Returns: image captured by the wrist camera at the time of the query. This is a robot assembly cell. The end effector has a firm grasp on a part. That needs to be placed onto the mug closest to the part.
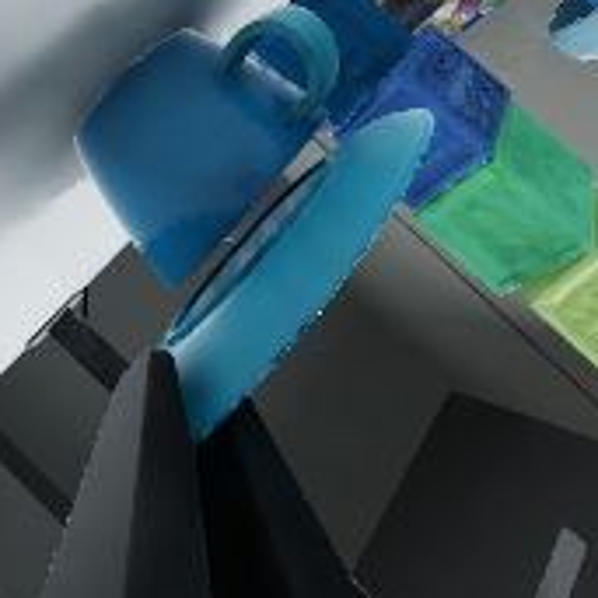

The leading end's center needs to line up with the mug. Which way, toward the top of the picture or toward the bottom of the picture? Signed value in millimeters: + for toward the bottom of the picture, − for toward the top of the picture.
-7.9

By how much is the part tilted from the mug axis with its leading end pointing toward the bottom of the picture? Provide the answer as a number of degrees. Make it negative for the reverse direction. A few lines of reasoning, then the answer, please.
Leading end at (250, 240)
10 mm back along its center line: (281, 271)
If it were straight, that would be at (282, 270)
The difference has a component of 1.1 px toward the bottom of the picture
At about 4.63 px/mm, that's 1.1 / 4.63 = 0.2 mm
Its back end leans asin(0.2 / 10) = 1° that way, so its leading end points toward the top of the picture
Answer: -1

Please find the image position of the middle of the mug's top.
(254, 197)

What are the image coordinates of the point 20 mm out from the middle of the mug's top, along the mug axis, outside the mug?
(312, 251)

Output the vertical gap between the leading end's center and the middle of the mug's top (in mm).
5.2 mm
